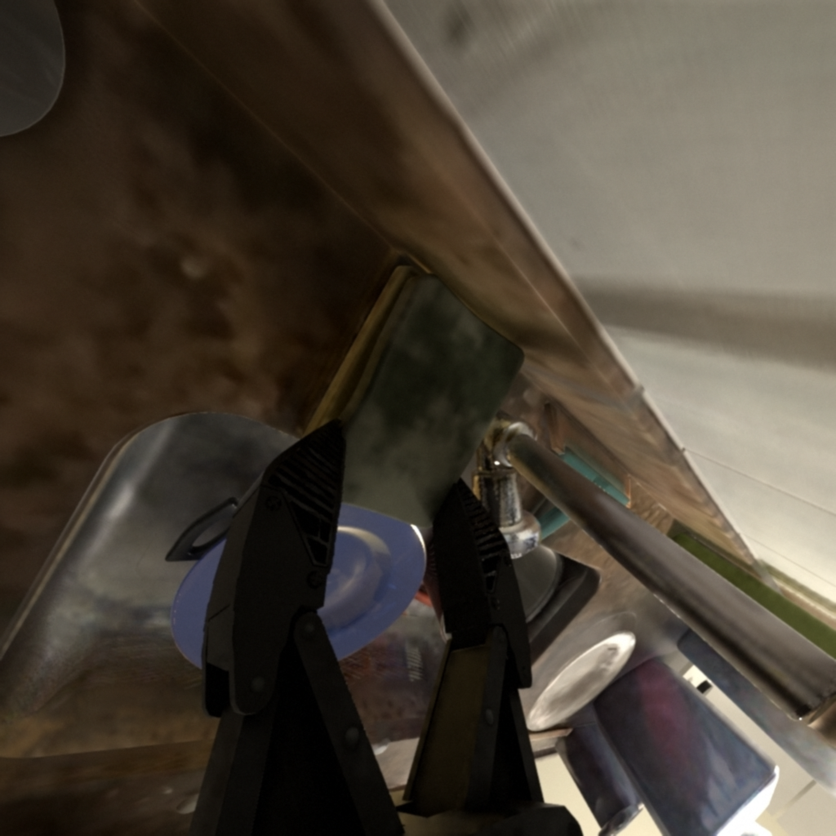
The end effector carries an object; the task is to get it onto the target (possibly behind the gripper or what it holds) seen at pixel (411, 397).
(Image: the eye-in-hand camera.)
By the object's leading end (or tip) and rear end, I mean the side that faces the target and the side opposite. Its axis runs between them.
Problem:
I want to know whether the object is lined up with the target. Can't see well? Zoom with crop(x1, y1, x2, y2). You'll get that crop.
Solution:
crop(230, 240, 650, 660)
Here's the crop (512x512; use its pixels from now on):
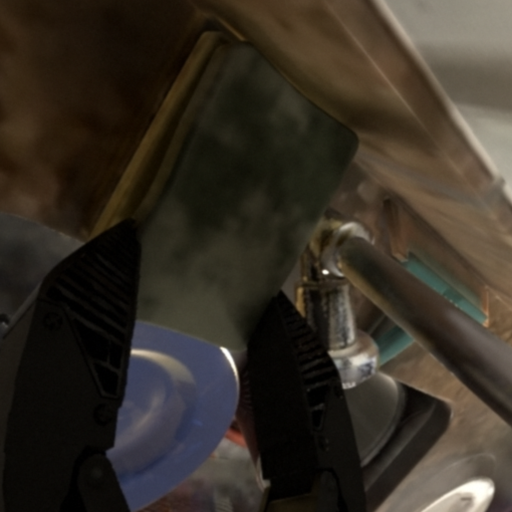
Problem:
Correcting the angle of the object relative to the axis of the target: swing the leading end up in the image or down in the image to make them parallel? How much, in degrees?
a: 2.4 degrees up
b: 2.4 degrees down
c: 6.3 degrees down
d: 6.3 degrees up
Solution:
d
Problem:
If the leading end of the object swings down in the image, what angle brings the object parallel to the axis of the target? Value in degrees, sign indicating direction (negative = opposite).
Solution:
-6.3
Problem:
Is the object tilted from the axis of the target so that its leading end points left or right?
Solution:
left
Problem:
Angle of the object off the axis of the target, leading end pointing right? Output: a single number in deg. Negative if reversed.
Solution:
-3.1
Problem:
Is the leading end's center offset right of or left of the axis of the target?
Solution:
left
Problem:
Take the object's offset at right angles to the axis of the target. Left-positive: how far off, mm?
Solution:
3.6 mm
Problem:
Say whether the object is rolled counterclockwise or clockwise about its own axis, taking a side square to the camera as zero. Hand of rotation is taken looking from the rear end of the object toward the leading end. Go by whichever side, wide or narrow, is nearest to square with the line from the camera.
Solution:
counterclockwise
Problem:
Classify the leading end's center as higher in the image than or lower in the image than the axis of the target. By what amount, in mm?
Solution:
lower, 1.0 mm
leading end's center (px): [223, 204]
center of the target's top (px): [221, 192]
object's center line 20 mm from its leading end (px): [245, 218]
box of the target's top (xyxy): [84, 27, 341, 309]
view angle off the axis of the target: 29.9 degrees
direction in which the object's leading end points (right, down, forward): [-0.43, -0.29, 0.86]
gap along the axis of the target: 11.4 mm
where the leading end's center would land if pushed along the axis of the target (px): [214, 195]
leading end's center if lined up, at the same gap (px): [231, 201]
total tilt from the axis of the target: 7.0 degrees
